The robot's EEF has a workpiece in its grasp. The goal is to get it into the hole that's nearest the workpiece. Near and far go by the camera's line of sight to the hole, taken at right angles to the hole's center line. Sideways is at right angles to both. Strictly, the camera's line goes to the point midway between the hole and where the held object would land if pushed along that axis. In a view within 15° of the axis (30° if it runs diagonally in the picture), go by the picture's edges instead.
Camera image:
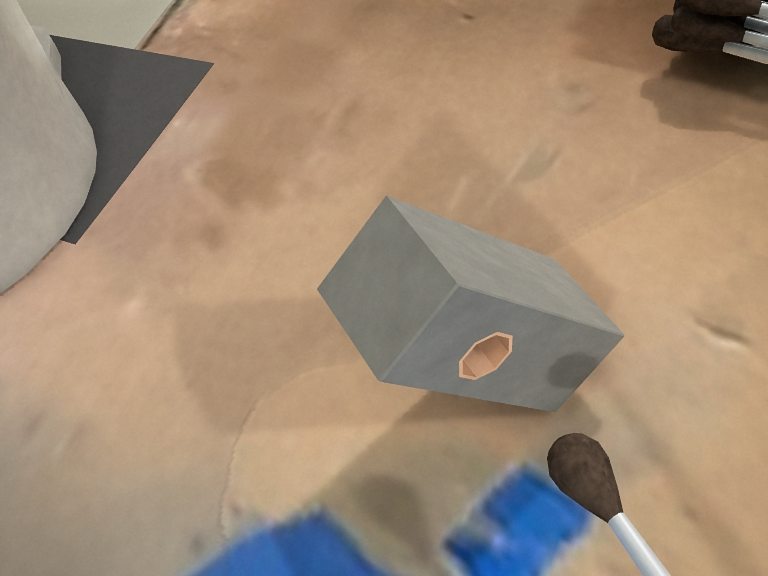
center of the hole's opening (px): (485, 356)
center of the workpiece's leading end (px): (560, 440)
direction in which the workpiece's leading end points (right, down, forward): [-0.46, -0.71, 0.54]
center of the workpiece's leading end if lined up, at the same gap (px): (559, 450)
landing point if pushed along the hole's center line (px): (485, 345)
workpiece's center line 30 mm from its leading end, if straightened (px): (650, 553)
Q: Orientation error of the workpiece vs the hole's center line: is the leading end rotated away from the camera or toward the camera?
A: toward
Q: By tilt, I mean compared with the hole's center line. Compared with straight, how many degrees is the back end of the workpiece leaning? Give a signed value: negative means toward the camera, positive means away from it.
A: +5°
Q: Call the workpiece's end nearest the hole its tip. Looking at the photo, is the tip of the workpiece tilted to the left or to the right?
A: To the right.
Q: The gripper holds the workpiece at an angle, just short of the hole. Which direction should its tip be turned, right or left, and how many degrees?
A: Left, 3 degrees
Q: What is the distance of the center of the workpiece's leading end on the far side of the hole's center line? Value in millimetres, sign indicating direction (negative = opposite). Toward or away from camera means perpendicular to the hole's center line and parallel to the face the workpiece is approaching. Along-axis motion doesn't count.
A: -4
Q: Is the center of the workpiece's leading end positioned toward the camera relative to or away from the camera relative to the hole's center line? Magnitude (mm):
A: toward, 4 mm
